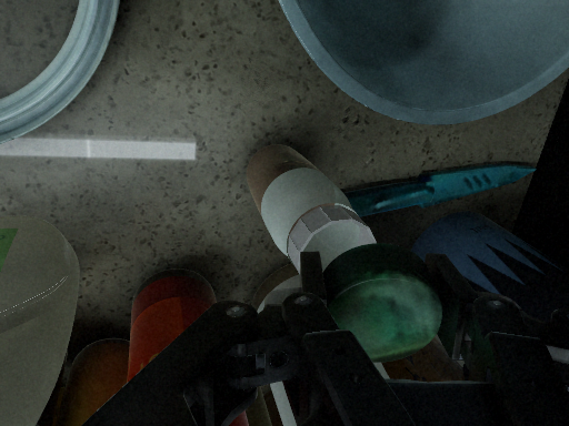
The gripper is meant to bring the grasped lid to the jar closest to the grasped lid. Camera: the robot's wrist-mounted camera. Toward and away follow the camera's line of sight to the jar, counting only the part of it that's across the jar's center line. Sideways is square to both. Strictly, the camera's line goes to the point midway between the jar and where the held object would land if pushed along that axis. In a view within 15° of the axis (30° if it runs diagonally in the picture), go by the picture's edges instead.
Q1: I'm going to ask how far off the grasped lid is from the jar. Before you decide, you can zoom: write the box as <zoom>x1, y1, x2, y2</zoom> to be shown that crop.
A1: <zoom>260, 180, 480, 400</zoom>
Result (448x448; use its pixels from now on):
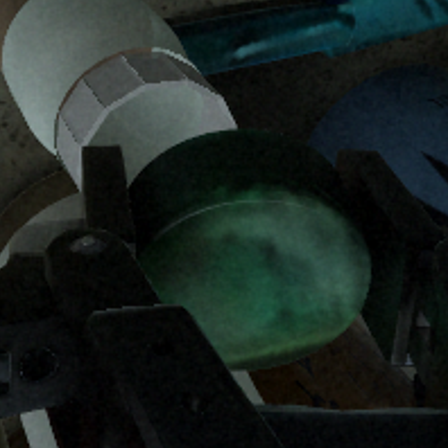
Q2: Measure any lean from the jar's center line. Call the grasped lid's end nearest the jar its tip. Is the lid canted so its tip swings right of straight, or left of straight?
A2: Right
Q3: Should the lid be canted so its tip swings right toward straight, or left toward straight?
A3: Left
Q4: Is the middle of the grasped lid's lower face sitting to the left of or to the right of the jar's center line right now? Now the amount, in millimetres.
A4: 3.8 mm right
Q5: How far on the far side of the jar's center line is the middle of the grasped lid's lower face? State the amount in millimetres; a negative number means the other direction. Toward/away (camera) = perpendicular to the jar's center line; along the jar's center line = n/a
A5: -0.5
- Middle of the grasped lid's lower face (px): [231, 220]
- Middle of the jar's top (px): [158, 157]
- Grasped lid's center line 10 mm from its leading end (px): [240, 259]
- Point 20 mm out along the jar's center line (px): [198, 211]
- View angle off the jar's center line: 39 degrees
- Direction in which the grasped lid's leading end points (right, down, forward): [0.02, -0.52, 0.85]
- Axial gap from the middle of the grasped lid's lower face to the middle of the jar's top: 27.6 mm
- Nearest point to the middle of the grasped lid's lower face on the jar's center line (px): [216, 234]
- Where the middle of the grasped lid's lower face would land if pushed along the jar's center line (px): [171, 144]
